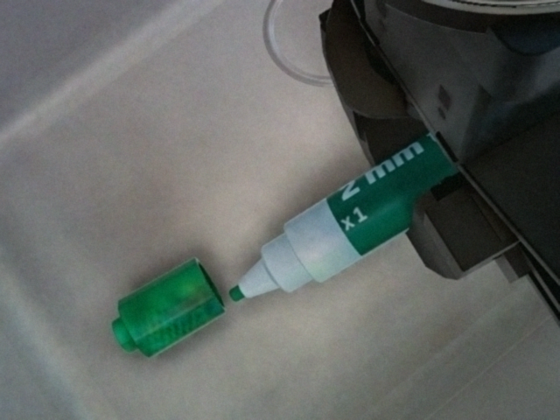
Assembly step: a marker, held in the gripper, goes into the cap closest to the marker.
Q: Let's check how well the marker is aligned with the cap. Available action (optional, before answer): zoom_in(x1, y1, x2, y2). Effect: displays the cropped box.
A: zoom_in(170, 200, 330, 360)
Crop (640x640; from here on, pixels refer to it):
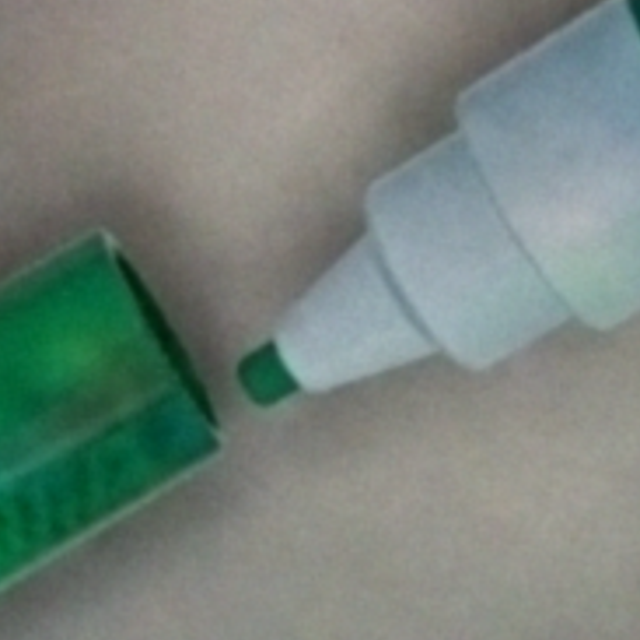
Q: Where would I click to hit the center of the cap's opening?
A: [166, 338]
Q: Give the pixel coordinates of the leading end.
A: [249, 386]
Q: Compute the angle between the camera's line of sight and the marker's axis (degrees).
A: 71
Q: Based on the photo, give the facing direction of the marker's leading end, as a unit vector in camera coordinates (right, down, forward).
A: [-0.83, 0.53, 0.20]
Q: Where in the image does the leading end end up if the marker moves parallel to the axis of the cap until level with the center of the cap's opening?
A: [202, 414]
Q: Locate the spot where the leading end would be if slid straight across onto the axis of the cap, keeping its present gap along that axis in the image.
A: [211, 312]
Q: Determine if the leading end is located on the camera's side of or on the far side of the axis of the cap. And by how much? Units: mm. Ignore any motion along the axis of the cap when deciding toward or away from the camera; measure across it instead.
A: Hard to tell from this view: probably between 9 mm to the camera's side and 3 mm to the far side. A closer look or another angle would help.
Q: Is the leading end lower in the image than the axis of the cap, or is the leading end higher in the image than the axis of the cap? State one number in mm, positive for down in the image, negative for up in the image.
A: 5
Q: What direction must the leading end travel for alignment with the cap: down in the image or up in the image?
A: up
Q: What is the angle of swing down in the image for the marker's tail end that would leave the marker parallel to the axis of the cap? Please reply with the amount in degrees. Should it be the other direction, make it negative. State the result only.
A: 1
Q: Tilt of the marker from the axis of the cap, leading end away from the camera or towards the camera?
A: away
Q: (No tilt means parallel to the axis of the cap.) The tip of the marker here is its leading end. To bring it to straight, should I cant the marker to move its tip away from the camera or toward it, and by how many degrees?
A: Tip toward the camera, 15°
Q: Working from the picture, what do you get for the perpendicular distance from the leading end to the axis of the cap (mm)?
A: 7
